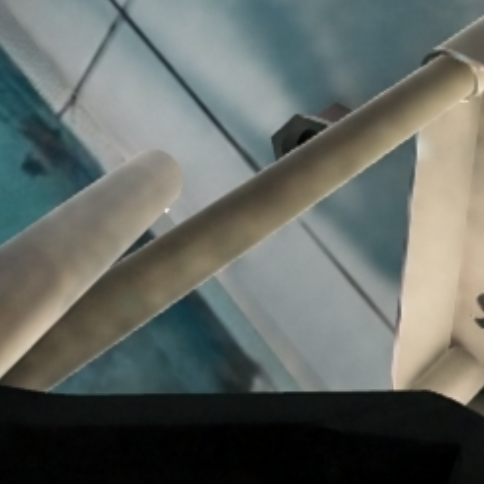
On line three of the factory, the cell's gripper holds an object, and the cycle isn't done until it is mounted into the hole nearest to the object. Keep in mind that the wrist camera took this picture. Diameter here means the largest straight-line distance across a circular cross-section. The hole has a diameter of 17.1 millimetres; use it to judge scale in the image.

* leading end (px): (153, 179)
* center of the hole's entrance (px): (302, 148)
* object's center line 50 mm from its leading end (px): (102, 221)
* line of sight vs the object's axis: 16 degrees
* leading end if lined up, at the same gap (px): (187, 154)
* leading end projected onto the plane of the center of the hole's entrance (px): (280, 164)
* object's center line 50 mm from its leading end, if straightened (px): (80, 187)

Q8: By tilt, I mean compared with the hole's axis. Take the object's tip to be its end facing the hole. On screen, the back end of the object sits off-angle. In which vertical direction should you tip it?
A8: Up

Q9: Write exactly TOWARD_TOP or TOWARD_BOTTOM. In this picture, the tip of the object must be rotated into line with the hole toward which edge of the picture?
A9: TOWARD_BOTTOM

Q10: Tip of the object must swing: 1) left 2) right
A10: 2

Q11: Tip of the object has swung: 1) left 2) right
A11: 1

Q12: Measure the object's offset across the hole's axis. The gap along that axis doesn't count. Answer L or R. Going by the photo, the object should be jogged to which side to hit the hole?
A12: R

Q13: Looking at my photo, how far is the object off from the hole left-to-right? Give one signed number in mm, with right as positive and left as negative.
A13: -9.3 mm

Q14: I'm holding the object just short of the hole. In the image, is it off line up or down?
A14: down
